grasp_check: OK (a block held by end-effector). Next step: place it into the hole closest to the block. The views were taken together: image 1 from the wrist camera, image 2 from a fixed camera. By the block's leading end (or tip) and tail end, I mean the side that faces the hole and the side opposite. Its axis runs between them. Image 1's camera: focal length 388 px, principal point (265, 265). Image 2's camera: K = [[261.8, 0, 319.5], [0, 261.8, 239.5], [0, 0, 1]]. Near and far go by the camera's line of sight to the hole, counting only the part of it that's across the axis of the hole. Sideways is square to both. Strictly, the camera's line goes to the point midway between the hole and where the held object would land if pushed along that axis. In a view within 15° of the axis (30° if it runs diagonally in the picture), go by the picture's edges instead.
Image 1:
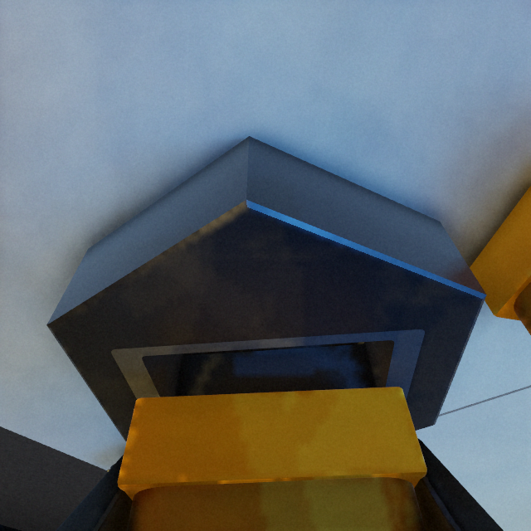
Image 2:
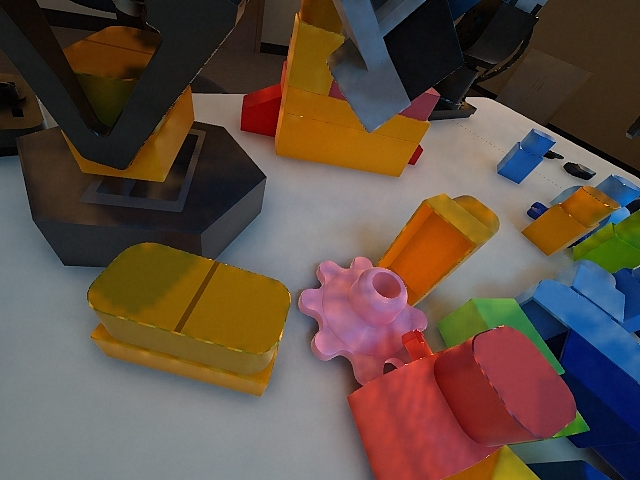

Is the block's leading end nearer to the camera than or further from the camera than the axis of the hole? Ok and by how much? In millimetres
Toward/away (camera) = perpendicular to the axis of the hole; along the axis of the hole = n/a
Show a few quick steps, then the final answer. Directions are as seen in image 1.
Image 1: leading end at (270, 421), hole at (270, 384)
Image 2: leading end at (148, 141), hole at (156, 158)
Let g be the gap along the axis, d the offset away from image 1's camera, and s the offset to the right in image 1
s ≈ -0.3 mm
In image 1 it looks 9.2 mm out along the axis: 0.84 g + 0.54 d = 9.2
In image 2 it looks -2.0 mm across the axis (right is positive): -0.93 d - 0.38 s = -2.0
Solving: g = 9.5 mm, d = 2.3 mm
Answer: 2.3 mm further
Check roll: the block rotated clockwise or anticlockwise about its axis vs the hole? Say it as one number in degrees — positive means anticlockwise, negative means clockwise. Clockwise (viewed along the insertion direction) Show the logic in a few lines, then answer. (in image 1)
Across its leading end, its midline runs from (150, 426) to (390, 416)
Matched to the hole, that would run from (152, 428) to (391, 413)
So it's rolled about 3° clockwise
Answer: -3
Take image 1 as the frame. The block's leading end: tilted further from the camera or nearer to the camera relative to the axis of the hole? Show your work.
Leading end at (270, 421)
20 mm back along its center line: (273, 509)
If it were straight, that would be at (272, 507)
The difference has a component of 1.8 px further from the camera
At about 1.61 px/mm, that's 1.8 / 1.61 = 1.1 mm
Its tail end leans asin(1.1 / 20) = 3° that way, so its leading end points nearer to the camera
Answer: Nearer
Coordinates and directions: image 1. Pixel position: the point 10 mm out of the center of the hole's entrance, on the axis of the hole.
(271, 418)
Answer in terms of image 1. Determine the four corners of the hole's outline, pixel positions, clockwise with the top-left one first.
(140, 356), (395, 339), (381, 408), (171, 419)
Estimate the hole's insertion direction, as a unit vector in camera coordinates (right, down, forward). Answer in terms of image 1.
[-0.01, -0.65, 0.76]
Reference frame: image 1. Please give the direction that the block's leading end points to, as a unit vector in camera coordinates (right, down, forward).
[-0.03, -0.69, 0.73]
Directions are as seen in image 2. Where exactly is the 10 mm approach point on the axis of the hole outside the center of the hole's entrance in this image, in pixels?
(153, 141)
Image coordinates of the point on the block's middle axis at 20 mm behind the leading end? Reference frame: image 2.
(137, 99)
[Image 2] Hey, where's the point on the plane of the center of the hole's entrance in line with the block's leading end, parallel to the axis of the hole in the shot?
(151, 157)
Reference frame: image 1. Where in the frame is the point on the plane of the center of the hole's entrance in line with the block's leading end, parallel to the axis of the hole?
(269, 388)
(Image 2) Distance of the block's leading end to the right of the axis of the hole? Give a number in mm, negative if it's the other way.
-2.0
